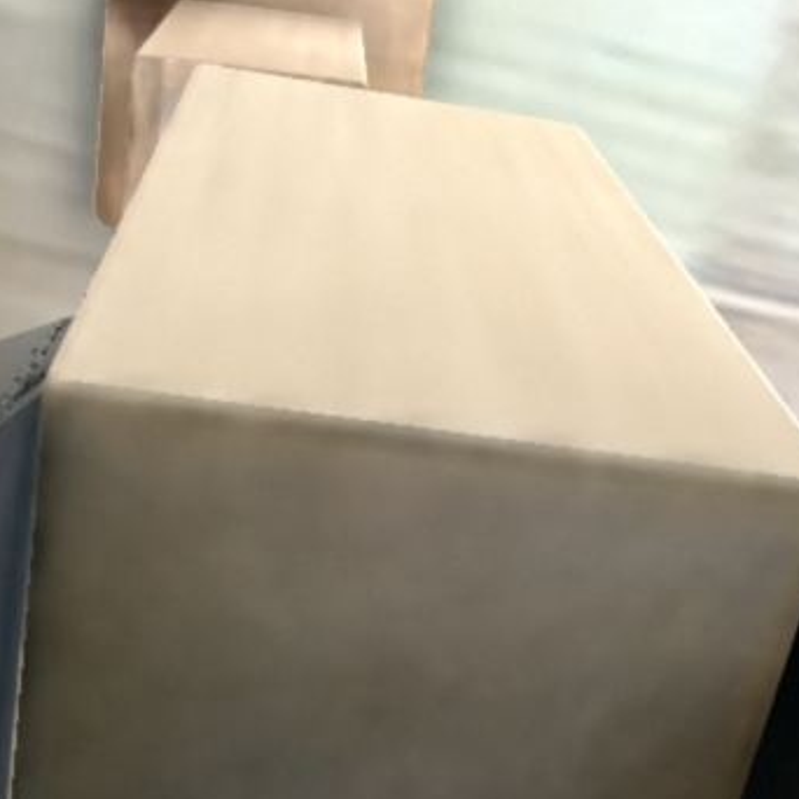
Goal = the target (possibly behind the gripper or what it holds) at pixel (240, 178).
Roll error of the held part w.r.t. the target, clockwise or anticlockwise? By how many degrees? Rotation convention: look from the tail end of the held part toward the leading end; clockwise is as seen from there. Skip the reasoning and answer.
Clockwise, 1 deg

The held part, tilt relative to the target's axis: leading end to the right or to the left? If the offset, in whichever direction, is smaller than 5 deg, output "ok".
ok

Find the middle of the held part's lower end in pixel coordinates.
(360, 280)

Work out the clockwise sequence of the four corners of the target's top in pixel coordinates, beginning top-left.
(131, 50), (371, 81), (342, 298), (115, 272)

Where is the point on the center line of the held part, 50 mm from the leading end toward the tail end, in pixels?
(375, 514)

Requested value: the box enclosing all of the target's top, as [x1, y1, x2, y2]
[115, 50, 371, 298]

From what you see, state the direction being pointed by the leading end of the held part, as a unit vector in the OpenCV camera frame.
[-0.05, -0.34, 0.94]

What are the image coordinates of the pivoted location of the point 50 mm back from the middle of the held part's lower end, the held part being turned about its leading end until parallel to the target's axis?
(371, 511)

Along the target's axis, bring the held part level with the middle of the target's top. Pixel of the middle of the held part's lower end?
(356, 194)
